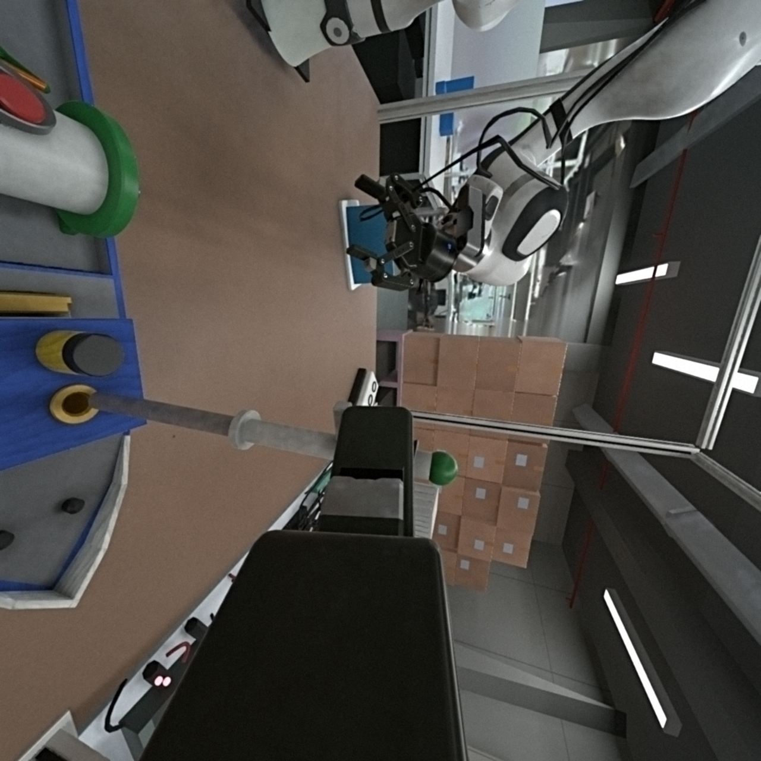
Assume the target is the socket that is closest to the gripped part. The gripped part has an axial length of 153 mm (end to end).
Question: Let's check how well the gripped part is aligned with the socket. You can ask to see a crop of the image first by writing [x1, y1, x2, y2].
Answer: [50, 360, 150, 460]
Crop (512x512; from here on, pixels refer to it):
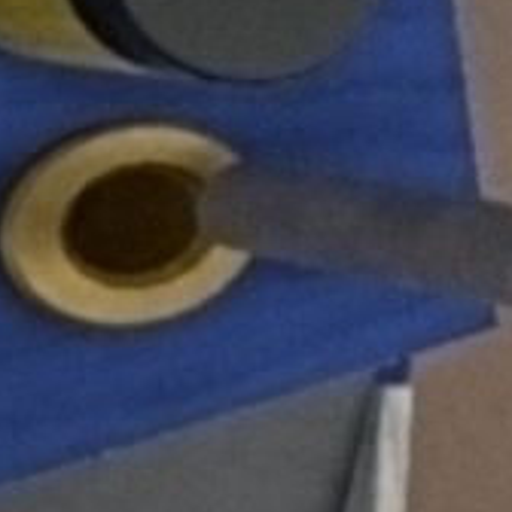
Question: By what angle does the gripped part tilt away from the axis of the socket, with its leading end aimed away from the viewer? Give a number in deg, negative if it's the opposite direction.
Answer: -5.0
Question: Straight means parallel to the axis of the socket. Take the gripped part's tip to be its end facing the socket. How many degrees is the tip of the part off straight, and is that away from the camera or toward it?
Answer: 5.0°, toward the camera
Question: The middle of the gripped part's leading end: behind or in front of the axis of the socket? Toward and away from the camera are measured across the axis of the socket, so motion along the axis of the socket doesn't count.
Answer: Behind
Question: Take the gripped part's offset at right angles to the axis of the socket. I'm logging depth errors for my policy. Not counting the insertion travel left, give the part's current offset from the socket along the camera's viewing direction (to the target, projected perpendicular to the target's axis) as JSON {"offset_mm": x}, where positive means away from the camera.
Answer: {"offset_mm": 4.1}
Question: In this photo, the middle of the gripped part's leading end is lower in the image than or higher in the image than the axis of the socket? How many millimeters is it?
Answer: Higher, 3.3 mm
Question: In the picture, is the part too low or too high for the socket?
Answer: It's too high in the picture.
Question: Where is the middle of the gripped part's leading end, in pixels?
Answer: [235, 199]
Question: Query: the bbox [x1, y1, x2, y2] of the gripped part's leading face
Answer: [183, 156, 284, 243]
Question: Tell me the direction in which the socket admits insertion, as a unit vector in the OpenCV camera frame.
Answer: [-0.95, -0.10, 0.28]
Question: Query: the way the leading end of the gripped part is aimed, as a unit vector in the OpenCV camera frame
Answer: [-0.97, -0.14, 0.21]
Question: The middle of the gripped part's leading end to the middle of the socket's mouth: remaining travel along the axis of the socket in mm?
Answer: 2.3 mm
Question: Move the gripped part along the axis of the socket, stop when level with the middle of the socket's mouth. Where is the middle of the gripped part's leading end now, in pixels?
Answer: [216, 196]
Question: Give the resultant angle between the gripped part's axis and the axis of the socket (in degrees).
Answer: 5.2°
